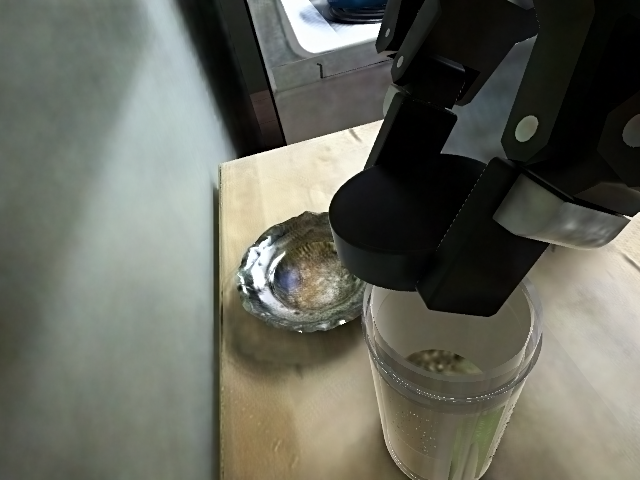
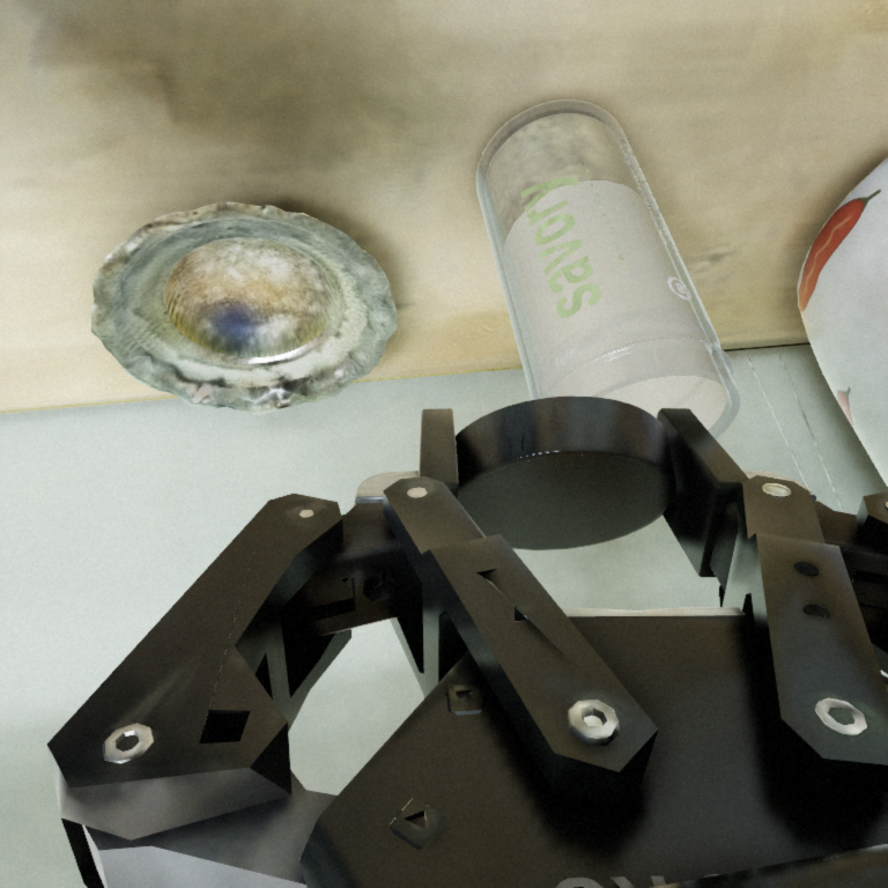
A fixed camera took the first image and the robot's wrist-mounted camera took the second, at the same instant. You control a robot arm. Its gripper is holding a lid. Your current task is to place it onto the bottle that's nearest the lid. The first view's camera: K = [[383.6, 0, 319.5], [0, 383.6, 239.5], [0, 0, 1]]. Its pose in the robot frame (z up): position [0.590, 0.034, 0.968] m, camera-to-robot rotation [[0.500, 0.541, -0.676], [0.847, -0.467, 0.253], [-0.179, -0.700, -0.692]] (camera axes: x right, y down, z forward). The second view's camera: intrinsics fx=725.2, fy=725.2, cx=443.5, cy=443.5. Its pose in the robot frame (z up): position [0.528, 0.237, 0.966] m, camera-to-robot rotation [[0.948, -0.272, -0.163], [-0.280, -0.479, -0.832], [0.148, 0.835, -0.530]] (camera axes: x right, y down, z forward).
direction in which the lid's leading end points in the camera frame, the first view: [0.24, 0.76, 0.60]
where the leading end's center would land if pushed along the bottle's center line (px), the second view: (548, 438)
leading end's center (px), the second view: (554, 457)
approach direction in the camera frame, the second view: [-0.15, -0.83, 0.53]
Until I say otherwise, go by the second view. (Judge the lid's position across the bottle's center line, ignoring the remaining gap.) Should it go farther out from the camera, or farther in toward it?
Farther out from the camera, 9.1 mm.
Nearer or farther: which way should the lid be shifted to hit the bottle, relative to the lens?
Farther
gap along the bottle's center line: 5.3 mm
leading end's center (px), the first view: (417, 230)
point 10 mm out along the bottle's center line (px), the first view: (449, 277)
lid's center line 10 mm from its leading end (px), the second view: (558, 496)
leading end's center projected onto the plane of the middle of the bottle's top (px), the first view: (417, 242)
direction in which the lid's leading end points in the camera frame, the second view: [-0.03, -0.86, 0.51]
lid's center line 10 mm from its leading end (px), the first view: (414, 203)
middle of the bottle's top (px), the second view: (642, 430)
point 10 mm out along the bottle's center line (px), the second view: (655, 466)
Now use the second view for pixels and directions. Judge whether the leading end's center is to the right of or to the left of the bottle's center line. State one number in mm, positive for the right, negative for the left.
-21.2
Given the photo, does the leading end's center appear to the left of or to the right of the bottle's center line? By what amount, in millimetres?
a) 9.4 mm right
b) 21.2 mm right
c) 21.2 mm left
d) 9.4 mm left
c
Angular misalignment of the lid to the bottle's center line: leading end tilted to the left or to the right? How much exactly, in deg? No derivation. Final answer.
7 deg right
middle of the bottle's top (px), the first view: (447, 300)
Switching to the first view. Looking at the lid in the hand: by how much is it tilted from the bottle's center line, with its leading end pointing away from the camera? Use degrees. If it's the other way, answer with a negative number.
-5
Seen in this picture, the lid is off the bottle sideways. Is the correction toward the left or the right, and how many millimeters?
Toward the right, 8.9 mm
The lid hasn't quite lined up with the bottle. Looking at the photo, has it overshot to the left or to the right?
It has overshot to the left.
